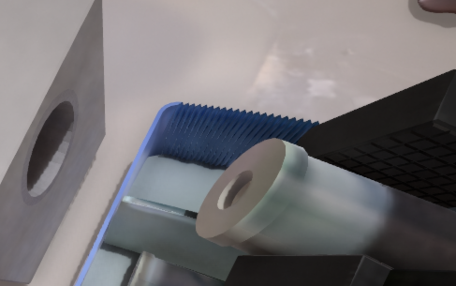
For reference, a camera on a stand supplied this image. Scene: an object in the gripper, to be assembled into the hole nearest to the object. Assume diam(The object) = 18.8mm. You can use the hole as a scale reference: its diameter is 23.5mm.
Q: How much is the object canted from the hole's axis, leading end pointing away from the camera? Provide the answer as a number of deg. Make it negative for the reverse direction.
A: -13
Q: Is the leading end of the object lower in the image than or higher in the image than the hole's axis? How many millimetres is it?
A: 3 mm higher
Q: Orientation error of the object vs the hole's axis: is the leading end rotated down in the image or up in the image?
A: up
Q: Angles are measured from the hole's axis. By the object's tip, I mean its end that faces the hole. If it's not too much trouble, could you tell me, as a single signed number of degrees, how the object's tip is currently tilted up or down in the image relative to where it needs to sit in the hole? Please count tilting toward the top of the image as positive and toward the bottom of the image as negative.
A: +7°
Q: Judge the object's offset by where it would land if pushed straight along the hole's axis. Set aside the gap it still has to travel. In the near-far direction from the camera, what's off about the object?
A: It's too near the camera.
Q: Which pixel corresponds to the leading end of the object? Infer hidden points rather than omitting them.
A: x=234, y=190
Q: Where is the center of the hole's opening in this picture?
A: x=51, y=151
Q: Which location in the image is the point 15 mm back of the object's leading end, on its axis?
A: x=331, y=231
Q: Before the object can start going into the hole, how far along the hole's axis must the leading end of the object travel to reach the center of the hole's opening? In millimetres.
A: 35 mm
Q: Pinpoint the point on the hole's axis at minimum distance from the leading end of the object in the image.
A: x=219, y=206
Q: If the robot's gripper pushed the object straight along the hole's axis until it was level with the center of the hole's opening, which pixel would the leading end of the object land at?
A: x=50, y=135
